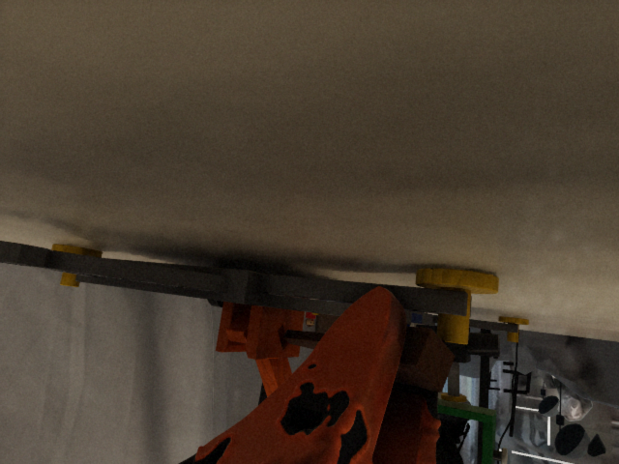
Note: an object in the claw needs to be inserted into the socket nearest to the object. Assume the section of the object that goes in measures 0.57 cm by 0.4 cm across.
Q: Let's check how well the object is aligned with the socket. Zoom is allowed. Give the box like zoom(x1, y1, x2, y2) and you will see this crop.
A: zoom(270, 280, 370, 380)
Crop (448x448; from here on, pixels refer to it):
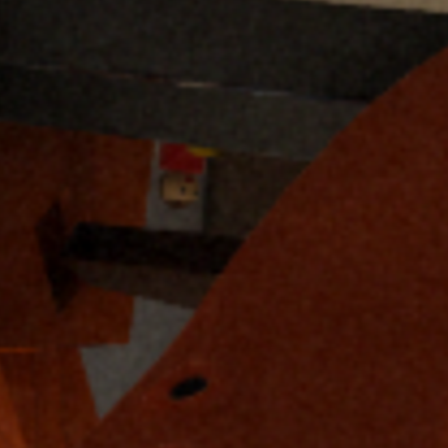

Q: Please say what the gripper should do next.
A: Swing the object's tail end 22.7° away from the camera, pivoting on its leading end. Roll it 20.5° clockwise, as seen from its tail end. Then push it straight in.

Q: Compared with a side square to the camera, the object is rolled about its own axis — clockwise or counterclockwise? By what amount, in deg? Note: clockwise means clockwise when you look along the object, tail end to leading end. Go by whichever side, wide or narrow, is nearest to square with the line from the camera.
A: Can't tell exactly from this view: probably between 39.0° clockwise and 8.0° clockwise. A closer look or another angle would help.
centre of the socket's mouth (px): [62, 252]
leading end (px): [83, 253]
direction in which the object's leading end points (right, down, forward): [-0.61, 0.10, 0.78]
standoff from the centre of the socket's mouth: 2.2 mm
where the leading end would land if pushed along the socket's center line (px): [63, 250]
